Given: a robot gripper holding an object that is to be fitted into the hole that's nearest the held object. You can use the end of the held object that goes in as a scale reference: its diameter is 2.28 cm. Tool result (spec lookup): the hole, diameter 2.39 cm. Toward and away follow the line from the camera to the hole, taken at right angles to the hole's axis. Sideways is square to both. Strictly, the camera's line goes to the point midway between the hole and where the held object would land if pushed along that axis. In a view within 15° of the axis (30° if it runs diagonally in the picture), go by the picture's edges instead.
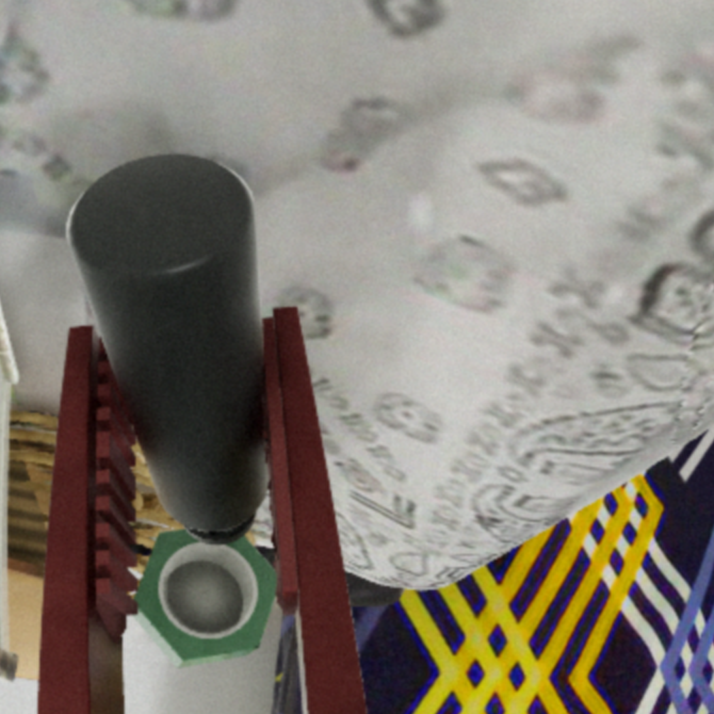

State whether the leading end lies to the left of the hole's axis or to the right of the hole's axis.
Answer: left

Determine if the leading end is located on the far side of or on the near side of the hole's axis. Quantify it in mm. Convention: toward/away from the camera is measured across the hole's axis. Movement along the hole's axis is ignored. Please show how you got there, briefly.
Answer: Leading end at (218, 511), hole at (208, 589)
Gap along the axis ≈ 34.9 mm
Pushed straight in, it lands at (200, 552)
Its miss has a component of 29.4 px to the far side
Scale that way ≈ 3.62 px/mm
Offset = 29.4 / 3.62 = 8.1 mm
Final answer: 8.1 mm to the far side

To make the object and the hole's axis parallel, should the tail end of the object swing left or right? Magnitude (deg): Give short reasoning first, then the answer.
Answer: Leading end at (218, 511)
50 mm back along its center line: (190, 380)
If it were straight, that would be at (263, 412)
The difference has a component of 80.1 px left
At about 6.29 px/mm, that's 80.1 / 6.29 = 12.7 mm
Its tail end leans asin(12.7 / 50) = 15° that way, so its leading end points right
Final answer: 15° right

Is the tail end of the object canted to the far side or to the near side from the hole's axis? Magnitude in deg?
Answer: 0°

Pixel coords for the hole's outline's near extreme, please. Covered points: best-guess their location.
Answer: (188, 629)

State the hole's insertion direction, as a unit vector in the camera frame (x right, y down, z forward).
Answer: [-0.17, 0.38, 0.91]

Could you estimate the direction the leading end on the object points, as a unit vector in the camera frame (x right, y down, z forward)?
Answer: [0.06, 0.49, 0.87]
